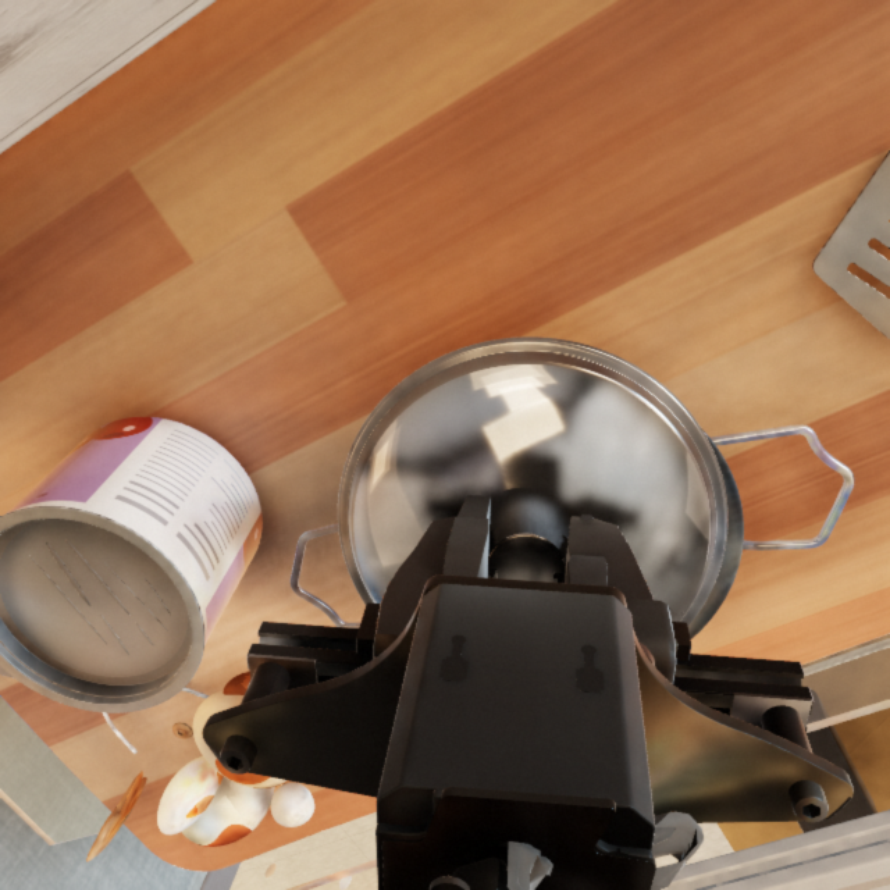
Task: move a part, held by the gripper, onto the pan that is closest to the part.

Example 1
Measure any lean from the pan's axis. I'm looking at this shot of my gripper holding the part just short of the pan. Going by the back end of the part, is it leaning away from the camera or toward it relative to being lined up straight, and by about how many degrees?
Toward the camera, 8°
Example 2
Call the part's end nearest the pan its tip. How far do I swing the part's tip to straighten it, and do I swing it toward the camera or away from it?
8°, toward the camera
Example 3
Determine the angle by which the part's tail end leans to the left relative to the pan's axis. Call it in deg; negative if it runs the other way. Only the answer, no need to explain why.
0
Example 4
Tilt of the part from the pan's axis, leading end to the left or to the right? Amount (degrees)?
0°
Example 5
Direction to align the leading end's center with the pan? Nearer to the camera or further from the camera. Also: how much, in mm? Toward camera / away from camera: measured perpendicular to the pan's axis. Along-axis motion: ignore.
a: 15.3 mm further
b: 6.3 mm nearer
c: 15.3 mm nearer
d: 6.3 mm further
a
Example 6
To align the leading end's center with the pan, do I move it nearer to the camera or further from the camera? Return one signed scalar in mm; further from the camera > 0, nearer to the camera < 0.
+15.3
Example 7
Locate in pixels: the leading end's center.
(528, 525)
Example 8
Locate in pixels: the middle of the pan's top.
(550, 542)
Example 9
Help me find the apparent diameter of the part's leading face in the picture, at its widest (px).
387 px
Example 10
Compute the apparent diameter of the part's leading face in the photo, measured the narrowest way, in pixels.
353 px
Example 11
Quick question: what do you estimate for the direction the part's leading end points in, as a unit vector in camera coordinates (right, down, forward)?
[0.11, -0.33, 0.94]
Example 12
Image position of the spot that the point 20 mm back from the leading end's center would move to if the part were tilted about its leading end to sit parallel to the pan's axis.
(525, 573)
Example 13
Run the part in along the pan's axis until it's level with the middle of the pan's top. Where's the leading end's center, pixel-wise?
(530, 490)
